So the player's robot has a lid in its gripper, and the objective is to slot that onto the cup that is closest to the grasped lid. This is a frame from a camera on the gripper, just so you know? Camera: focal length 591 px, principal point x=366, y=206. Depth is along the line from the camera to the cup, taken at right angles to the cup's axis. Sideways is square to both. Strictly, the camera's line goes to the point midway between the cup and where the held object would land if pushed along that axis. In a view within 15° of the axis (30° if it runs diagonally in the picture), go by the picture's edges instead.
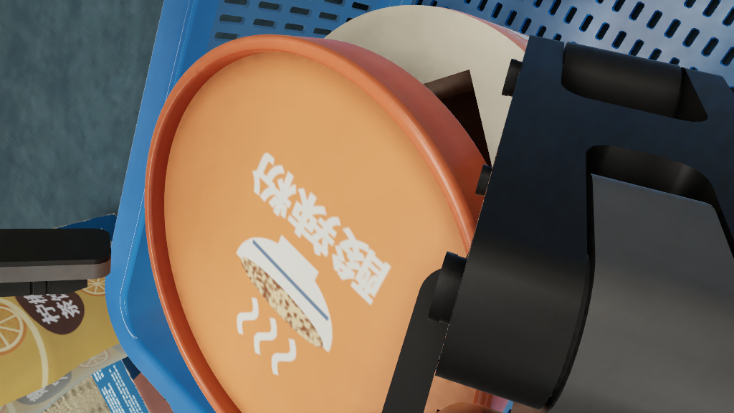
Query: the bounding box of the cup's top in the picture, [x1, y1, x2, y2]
[270, 5, 589, 364]
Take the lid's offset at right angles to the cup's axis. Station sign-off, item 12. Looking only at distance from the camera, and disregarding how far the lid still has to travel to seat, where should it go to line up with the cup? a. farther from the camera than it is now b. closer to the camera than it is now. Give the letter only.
b
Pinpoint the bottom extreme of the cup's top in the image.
x=477, y=361
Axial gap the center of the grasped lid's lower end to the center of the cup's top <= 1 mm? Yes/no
no
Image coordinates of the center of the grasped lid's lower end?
x=321, y=265
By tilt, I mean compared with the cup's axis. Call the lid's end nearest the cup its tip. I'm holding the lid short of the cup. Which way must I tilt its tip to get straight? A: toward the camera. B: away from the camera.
B
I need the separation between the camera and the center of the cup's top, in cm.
18.0 cm
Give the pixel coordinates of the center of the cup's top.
x=403, y=194
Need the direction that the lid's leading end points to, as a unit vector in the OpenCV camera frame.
[0.63, -0.22, 0.74]
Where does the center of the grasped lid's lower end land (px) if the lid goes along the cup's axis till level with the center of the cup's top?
x=389, y=232
